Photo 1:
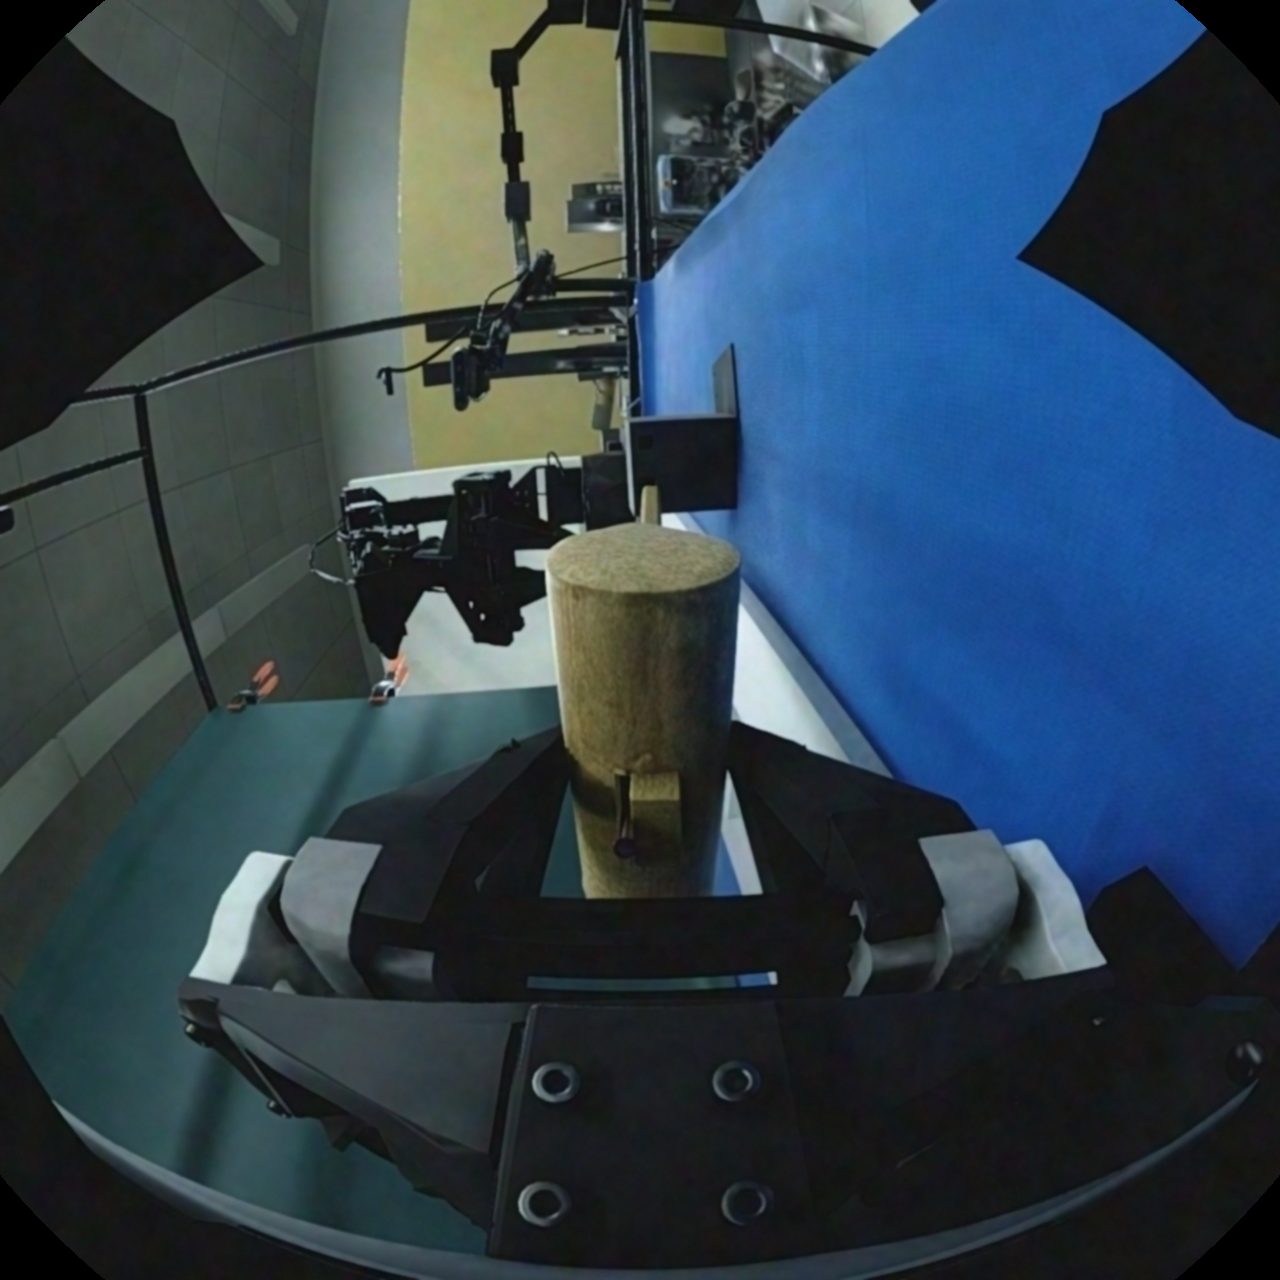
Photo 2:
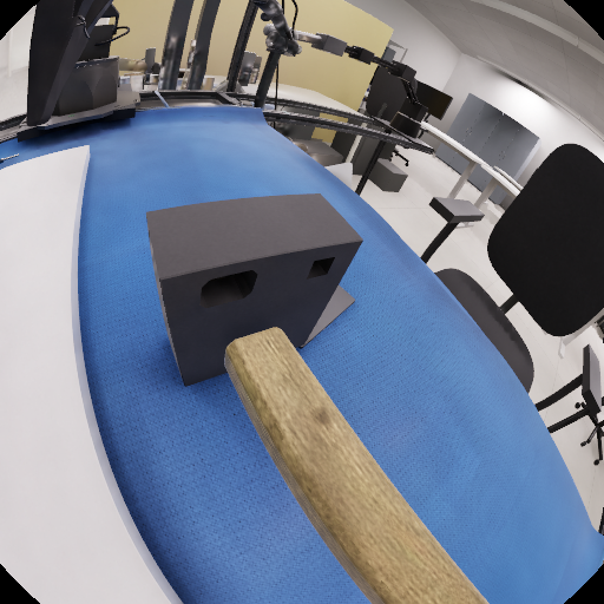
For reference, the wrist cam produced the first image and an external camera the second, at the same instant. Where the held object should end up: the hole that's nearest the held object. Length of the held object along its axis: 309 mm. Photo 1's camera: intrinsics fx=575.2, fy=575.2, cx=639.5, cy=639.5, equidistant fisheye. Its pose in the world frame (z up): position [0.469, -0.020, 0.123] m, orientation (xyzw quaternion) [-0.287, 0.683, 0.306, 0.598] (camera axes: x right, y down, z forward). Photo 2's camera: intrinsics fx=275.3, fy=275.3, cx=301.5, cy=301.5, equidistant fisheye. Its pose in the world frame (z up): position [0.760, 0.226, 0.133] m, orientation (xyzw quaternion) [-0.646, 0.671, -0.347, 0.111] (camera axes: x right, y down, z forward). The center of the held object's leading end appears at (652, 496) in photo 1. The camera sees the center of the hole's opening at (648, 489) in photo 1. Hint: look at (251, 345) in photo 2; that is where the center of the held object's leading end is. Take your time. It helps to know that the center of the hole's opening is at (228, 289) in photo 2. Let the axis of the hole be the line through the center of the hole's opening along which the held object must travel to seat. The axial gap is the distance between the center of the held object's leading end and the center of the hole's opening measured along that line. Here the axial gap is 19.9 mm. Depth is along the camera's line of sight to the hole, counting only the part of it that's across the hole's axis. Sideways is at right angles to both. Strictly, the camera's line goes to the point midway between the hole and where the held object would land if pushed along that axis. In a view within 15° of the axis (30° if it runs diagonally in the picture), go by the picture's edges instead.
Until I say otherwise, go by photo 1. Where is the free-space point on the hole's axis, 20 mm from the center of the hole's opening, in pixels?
(651, 495)
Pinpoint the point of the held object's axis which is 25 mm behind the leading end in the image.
(652, 506)
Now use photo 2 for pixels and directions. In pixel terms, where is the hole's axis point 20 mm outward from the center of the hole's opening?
(254, 344)
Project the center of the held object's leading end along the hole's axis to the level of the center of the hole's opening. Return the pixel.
(225, 290)
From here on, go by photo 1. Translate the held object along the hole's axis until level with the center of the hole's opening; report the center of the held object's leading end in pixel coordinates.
(648, 490)
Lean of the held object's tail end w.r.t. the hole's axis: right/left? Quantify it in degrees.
7° left
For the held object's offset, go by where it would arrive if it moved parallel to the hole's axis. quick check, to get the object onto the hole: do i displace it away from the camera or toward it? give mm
toward the camera, 0.8 mm
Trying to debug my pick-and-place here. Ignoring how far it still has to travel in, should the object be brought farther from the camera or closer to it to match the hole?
Closer
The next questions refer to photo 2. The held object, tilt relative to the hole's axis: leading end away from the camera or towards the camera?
Away
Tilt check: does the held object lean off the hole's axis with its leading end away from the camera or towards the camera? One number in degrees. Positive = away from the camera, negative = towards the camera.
8
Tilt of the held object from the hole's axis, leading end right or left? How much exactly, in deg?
3° left
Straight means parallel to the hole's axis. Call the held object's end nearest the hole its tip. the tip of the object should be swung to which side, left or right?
right
